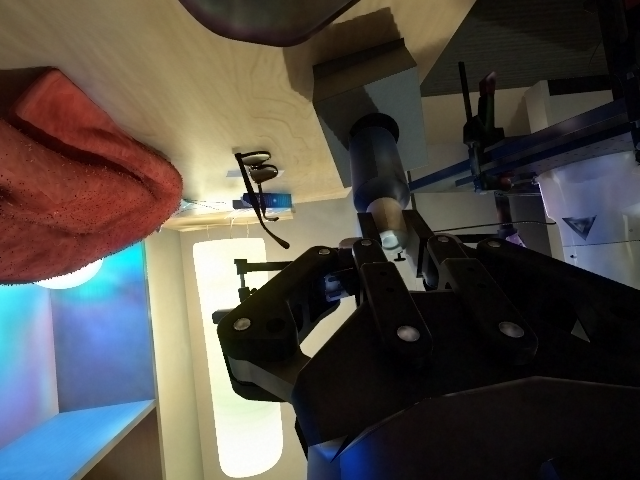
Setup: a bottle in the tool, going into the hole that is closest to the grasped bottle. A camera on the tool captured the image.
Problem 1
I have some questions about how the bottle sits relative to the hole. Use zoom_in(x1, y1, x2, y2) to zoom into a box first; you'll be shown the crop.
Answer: zoom_in(250, 90, 490, 330)
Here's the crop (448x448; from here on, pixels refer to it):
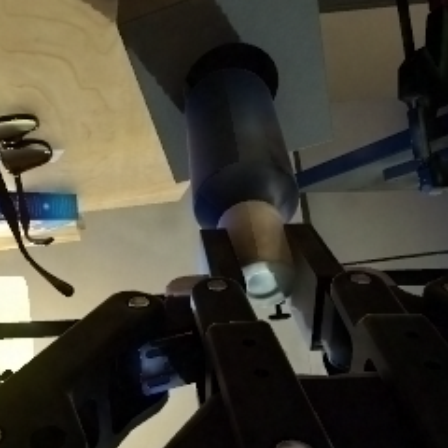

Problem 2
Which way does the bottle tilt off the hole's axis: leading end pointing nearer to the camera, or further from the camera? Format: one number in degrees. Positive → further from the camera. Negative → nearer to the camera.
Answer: 1

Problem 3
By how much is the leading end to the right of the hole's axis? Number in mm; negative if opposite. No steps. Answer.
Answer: -3

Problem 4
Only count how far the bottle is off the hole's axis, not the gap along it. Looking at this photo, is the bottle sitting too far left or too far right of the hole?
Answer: It's sitting too far left.

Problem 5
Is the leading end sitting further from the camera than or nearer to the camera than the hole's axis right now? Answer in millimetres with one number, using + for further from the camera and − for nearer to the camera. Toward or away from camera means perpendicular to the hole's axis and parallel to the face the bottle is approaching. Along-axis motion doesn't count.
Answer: 6

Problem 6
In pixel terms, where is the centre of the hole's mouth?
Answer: (230, 88)

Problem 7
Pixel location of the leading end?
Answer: (227, 106)

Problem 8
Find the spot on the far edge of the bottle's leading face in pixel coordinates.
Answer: (234, 141)

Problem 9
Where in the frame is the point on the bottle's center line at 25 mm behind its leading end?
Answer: (234, 137)

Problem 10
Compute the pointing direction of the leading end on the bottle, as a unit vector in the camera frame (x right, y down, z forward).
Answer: [0.01, -0.71, 0.70]

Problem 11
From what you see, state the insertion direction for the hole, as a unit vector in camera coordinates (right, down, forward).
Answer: [0.02, -0.72, 0.69]

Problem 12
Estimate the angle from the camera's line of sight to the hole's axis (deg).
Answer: 29

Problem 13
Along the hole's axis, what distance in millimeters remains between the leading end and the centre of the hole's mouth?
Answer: 3 mm

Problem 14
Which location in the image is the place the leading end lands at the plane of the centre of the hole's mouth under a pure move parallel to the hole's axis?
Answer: (226, 102)

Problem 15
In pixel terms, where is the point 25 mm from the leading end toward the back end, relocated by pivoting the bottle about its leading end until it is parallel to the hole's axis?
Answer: (233, 139)

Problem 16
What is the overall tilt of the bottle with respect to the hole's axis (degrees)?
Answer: 1
